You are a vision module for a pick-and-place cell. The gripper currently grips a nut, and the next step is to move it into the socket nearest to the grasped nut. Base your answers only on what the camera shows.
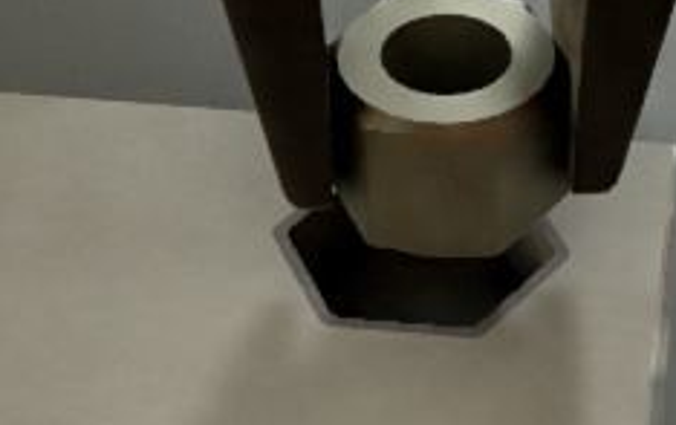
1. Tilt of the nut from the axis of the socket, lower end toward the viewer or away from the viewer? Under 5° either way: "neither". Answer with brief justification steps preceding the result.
If it were straight, the nut would be seen about 51° from end-on
It's seen about 49° from end-on
Its top leans 51 - 49 = 2° toward the viewer, so its lower end points away from the viewer
So: neither
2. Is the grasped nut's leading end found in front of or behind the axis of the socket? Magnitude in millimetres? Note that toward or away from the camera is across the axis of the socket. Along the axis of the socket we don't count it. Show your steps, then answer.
Lower end at (448, 186), socket at (420, 242)
Gap along the axis ≈ 4.6 mm
Pushed straight in, it lands at (448, 231)
Its miss has a component of 11.1 px away from the viewer
Scale that way ≈ 8.12 px/mm
Offset = 11.1 / 8.12 = 1.4 mm
So: behind, 1.4 mm
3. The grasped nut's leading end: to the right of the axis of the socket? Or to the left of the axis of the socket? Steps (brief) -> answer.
Lower end at (448, 186), socket at (420, 242)
Gap along the axis ≈ 4.6 mm
Pushed straight in, it lands at (448, 231)
Its miss has a component of 28.0 px to the right
Scale that way ≈ 12.58 px/mm
Offset = 28.0 / 12.58 = 2.2 mm
So: right
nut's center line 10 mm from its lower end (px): (446, 87)
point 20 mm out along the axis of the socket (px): (418, 38)
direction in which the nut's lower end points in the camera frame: [-0.01, 0.81, 0.58]
